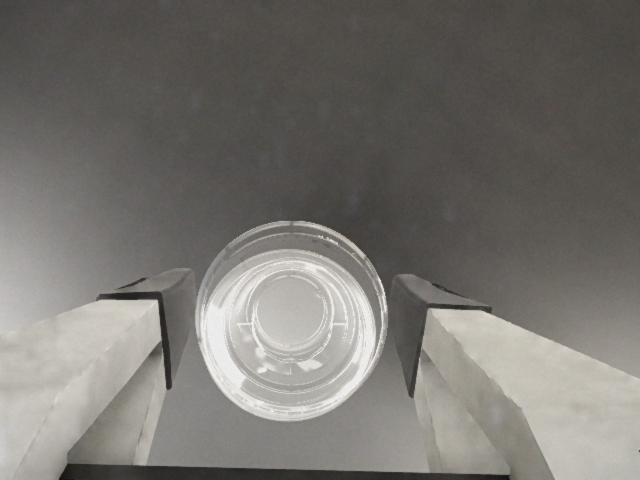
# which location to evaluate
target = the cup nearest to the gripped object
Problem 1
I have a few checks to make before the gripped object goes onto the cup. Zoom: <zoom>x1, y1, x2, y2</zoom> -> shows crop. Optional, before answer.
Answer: <zoom>120, 150, 450, 480</zoom>
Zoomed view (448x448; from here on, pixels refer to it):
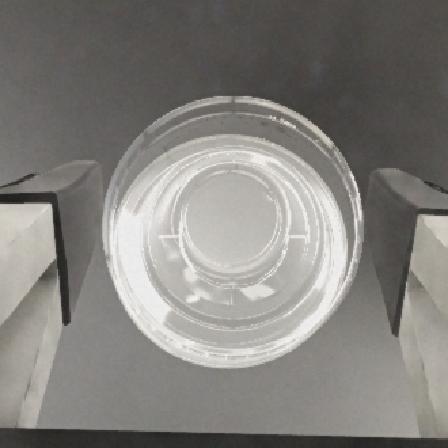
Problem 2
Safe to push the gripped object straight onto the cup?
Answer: Not yet. Move the gripped object 0.9 mm to the left and 5.2 mm toward the bottom of the picture. Then push it straight on.
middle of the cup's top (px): [228, 253]
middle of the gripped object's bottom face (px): [233, 229]
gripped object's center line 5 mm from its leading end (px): [233, 234]
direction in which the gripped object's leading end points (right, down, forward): [-0.03, -0.07, 1.00]
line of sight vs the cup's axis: 13°
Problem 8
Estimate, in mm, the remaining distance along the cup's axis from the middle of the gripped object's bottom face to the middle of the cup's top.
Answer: Hard to tell when looking along the axis: roughly 0 to 18 mm. A side view would settle it.
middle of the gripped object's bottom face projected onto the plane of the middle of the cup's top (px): [233, 226]
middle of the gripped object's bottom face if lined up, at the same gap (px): [228, 257]
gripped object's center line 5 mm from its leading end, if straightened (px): [233, 234]
